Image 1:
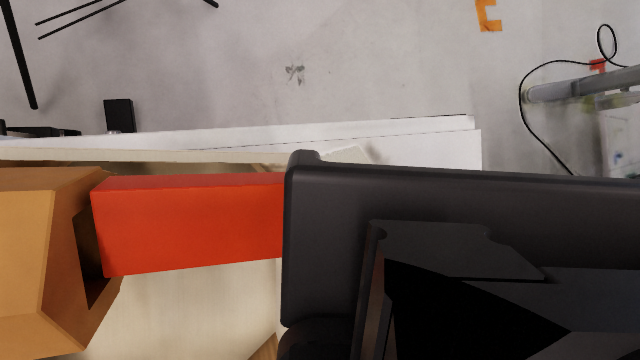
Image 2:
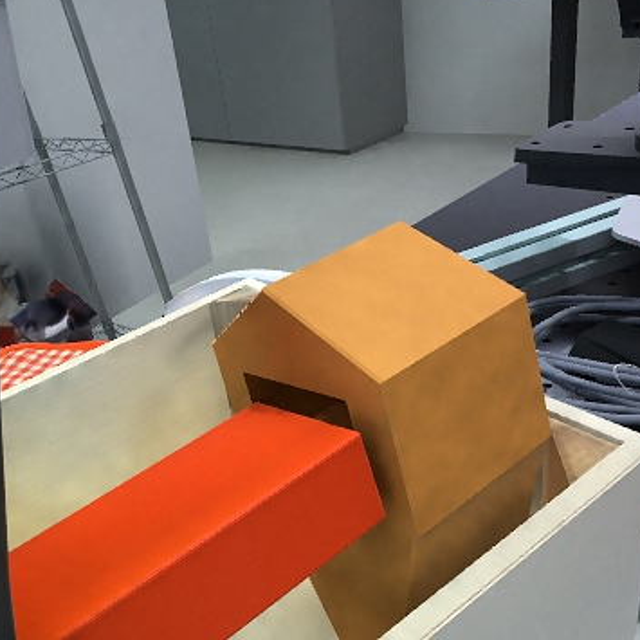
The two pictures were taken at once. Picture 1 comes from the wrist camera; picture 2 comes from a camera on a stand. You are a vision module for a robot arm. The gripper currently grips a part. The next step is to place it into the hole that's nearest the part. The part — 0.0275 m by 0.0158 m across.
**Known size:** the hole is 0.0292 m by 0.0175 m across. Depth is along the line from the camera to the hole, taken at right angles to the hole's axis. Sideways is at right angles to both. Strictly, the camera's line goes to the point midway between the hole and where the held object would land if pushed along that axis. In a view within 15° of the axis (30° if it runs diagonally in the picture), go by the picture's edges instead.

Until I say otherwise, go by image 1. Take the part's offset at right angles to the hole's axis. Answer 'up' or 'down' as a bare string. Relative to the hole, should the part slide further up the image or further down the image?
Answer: down
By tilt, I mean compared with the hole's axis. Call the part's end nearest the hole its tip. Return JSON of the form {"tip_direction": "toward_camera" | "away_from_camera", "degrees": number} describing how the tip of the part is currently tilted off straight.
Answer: {"tip_direction": "toward_camera", "degrees": 2}
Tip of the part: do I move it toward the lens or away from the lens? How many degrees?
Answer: Away from the lens, 2°
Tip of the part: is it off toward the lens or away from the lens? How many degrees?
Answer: Toward the lens, 2°
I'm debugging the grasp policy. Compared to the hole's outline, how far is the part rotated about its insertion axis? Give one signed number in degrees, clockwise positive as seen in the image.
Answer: -2°
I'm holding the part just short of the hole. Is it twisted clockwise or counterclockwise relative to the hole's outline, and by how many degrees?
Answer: Counterclockwise, 2 degrees.
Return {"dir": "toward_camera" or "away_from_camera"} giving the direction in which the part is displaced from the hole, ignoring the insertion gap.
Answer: {"dir": "toward_camera"}
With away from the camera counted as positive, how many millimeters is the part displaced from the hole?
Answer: -1.9 mm
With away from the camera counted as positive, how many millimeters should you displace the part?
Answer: 1.9 mm
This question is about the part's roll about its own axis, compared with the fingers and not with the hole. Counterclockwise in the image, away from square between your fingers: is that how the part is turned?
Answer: No
